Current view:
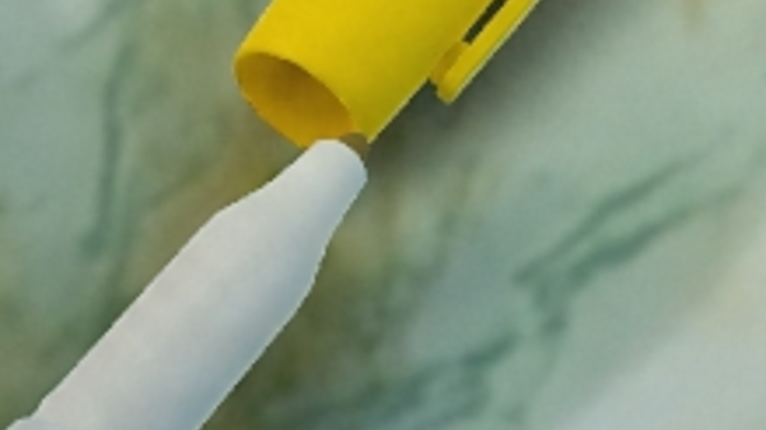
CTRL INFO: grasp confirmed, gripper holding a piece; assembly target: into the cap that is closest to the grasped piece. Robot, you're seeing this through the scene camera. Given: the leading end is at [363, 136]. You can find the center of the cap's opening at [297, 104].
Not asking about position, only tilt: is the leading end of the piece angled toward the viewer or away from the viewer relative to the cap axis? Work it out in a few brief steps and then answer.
Leading end at [363, 136]
20 mm back along its center line: [187, 341]
If it were straight, that would be at [192, 353]
The difference has a component of 5.9 px toward the viewer
At about 6.59 px/mm, that's 5.9 / 6.59 = 0.9 mm
Its tail end leans asin(0.9 / 20) = 3° that way, so its leading end points away from the viewer
Answer: away

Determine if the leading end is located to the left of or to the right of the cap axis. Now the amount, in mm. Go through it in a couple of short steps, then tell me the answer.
Leading end at [363, 136], cap at [297, 104]
Gap along the axis ≈ 2.3 mm
Pushed straight in, it lands at [382, 111]
Its miss has a component of 71.6 px to the right
Scale that way ≈ 15.17 px/mm
Offset = 71.6 / 15.17 = 4.7 mm
Answer: 4.7 mm right

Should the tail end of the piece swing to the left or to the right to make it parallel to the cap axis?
right

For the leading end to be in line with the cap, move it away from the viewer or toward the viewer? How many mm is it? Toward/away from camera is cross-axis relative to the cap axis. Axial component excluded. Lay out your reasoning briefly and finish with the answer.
Leading end at [363, 136], cap at [297, 104]
Gap along the axis ≈ 2.3 mm
Pushed straight in, it lands at [382, 111]
Its miss has a component of 47.0 px toward the viewer
Scale that way ≈ 6.83 px/mm
Offset = 47.0 / 6.83 = 6.9 mm
Answer: 6.9 mm away
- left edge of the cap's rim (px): [242, 60]
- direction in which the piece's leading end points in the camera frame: [0.57, -0.65, 0.50]
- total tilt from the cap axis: 3°
